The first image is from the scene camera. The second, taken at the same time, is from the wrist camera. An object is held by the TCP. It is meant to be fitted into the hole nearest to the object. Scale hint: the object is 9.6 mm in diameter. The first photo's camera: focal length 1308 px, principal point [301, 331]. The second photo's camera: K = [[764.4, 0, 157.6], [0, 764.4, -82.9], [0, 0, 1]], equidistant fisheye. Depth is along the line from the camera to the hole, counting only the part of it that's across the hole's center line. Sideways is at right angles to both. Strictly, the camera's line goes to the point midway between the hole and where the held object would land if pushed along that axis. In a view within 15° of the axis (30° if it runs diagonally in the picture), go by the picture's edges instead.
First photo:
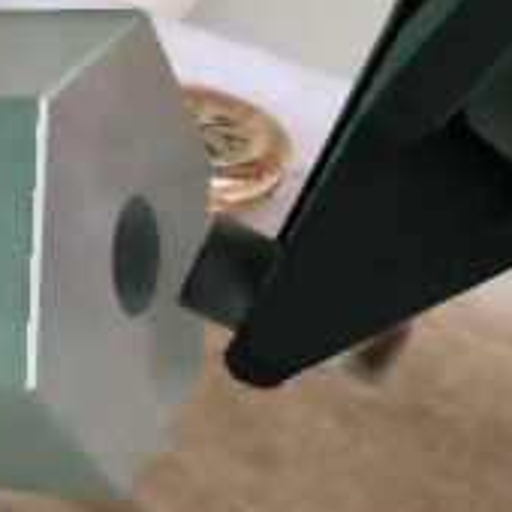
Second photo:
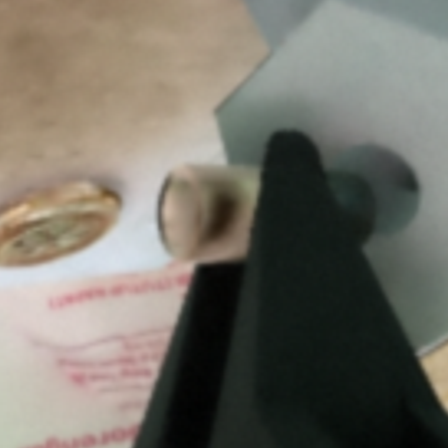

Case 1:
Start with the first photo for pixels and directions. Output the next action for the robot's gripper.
Swing the object's rear end 23.3° up in the image and 21.3° closer to the camera, pivoting on its leading end. Then slide it straight in.
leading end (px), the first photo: [196, 257]
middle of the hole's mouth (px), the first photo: [136, 256]
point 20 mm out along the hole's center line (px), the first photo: [343, 265]
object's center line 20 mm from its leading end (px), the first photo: [387, 349]
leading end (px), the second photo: [348, 212]
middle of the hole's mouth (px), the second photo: [373, 190]
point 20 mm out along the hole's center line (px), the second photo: [281, 273]
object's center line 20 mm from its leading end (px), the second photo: [183, 212]
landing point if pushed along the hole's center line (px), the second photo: [371, 191]
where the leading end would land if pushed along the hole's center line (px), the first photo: [138, 255]
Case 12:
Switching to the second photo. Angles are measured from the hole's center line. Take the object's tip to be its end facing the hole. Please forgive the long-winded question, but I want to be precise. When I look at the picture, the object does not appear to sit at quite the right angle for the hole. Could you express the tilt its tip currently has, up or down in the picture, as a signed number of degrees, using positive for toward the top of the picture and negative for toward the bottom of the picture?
-31.0°
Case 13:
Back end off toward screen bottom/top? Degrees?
Toward screen top, 31.0°
